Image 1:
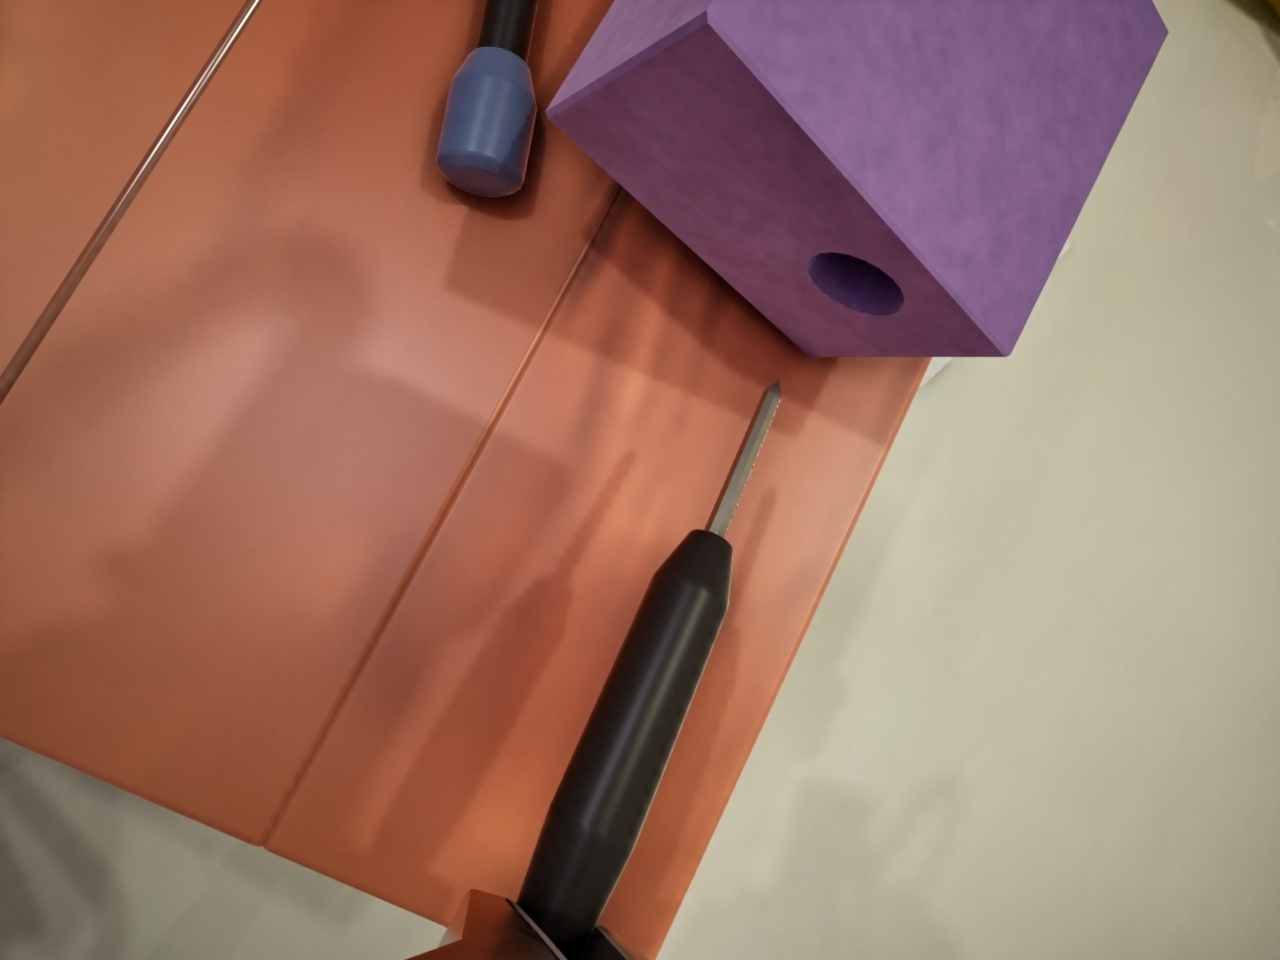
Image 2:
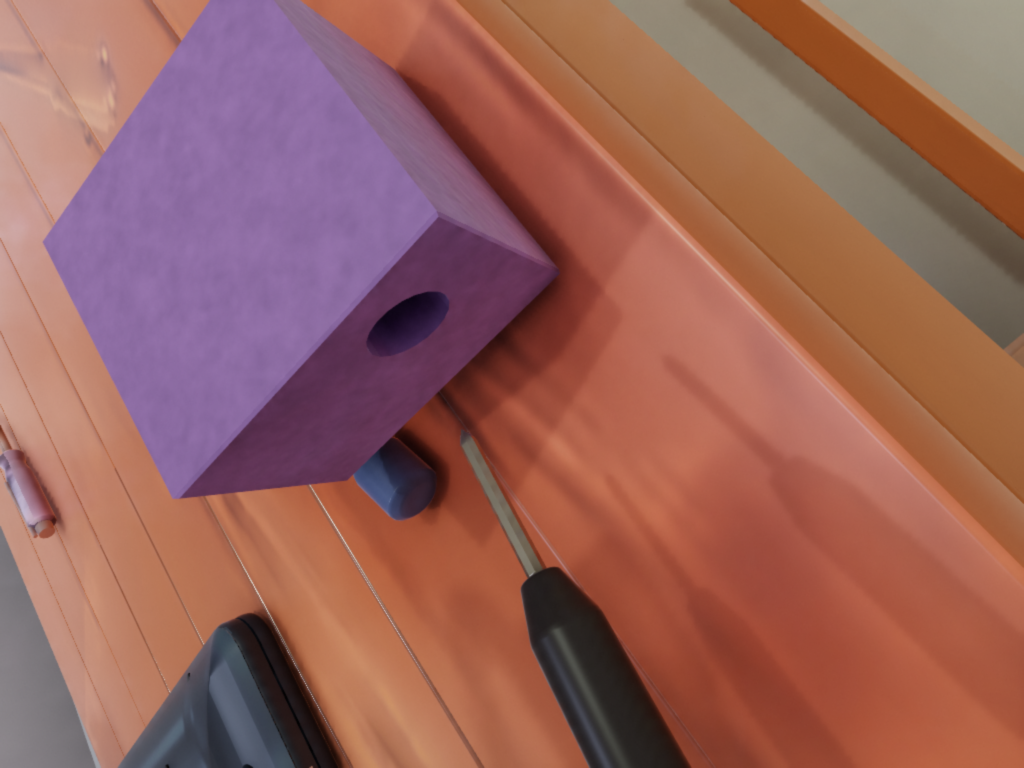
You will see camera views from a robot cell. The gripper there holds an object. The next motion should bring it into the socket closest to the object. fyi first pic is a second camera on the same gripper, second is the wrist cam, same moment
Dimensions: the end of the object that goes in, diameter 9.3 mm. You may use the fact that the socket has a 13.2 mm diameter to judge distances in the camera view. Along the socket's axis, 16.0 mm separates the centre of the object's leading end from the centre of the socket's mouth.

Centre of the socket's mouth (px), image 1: [854, 285]
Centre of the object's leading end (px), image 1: [779, 379]
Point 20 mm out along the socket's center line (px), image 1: [783, 418]
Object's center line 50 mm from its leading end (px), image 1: [614, 773]
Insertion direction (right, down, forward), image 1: [0.48, -0.86, 0.15]
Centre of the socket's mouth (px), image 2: [408, 325]
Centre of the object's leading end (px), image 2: [460, 428]
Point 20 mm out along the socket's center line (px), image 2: [488, 438]
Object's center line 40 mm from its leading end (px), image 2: [616, 722]
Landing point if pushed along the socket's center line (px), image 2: [399, 339]
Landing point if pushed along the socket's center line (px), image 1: [836, 271]
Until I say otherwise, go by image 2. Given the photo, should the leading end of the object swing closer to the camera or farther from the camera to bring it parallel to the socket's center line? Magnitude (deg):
Closer, 9.2°
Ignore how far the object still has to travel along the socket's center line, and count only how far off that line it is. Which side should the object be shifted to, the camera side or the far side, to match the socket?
The camera side, 2.0 mm.
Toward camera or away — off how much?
2.0 mm away from the camera.
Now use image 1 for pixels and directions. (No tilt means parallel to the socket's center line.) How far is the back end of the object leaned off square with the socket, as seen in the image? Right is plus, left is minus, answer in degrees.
5.1°
